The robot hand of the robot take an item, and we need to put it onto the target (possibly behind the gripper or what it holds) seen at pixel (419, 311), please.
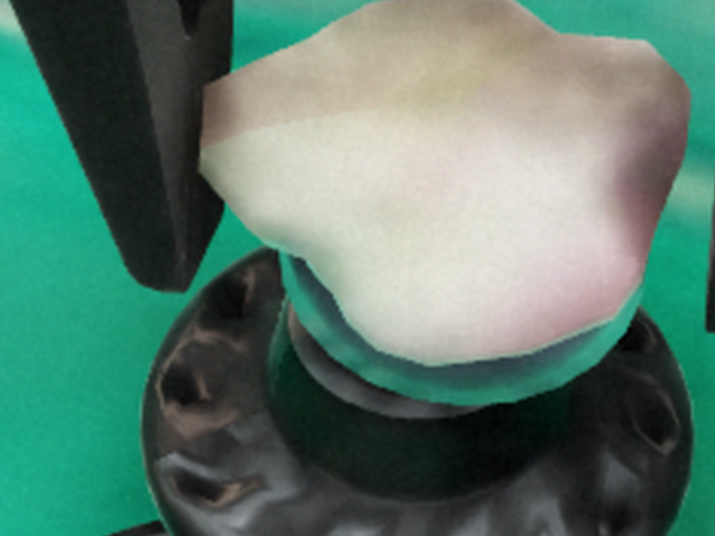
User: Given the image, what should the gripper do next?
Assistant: Tilt the item's top 6 deg further from the camera, pivoting on its bottom. Move the item 3.2 mm to the left and 1.6 mm nearer to the camera. Then guide it straight on.

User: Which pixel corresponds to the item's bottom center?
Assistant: (465, 251)

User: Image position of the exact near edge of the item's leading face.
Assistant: (469, 406)

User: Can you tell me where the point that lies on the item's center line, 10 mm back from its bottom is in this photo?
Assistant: (463, 154)

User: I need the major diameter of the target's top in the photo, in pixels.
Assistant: 269

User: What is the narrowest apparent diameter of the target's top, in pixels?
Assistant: 204

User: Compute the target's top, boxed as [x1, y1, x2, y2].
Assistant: [284, 212, 552, 416]

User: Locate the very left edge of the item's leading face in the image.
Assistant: (278, 248)

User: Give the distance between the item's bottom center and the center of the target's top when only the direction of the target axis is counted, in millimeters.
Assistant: 4.4

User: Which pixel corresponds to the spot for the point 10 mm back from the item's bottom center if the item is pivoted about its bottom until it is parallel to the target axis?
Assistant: (464, 142)

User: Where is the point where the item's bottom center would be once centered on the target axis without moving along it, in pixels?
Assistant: (417, 268)

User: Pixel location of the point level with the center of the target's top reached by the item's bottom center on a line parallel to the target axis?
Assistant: (465, 294)
